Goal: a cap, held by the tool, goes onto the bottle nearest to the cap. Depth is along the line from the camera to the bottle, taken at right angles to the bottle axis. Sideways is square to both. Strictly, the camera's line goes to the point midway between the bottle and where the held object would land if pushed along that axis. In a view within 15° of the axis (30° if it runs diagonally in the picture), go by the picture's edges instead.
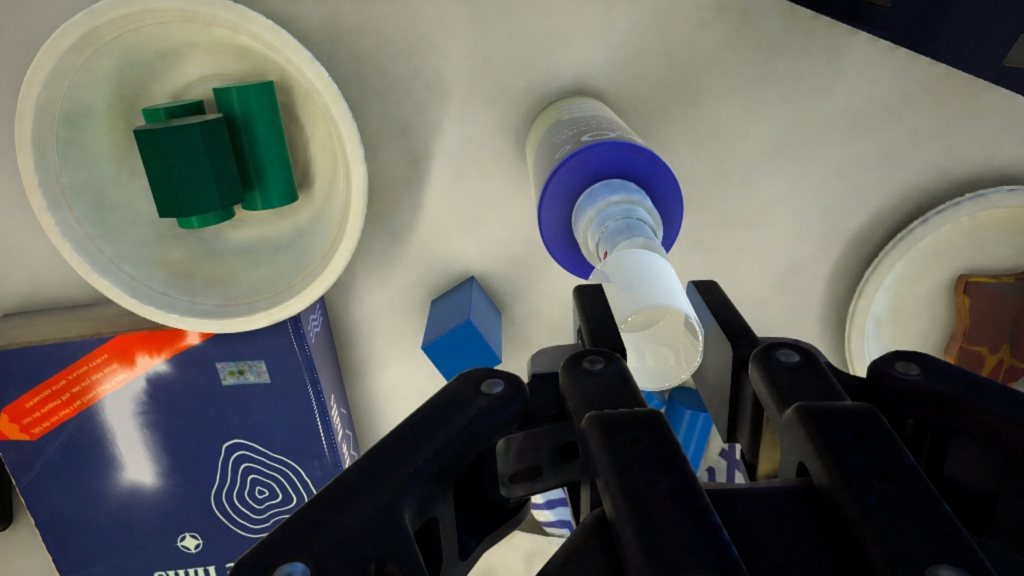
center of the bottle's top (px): (637, 266)
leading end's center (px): (632, 293)
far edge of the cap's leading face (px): (650, 331)
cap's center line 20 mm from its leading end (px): (647, 327)
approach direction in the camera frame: [-0.01, -0.37, 0.93]
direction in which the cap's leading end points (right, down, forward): [-0.02, -0.39, 0.92]
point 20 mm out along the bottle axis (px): (651, 293)
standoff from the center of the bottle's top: 16 mm
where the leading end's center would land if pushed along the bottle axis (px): (622, 271)

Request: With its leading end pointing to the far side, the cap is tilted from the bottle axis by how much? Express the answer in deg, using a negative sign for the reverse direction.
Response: -0.9
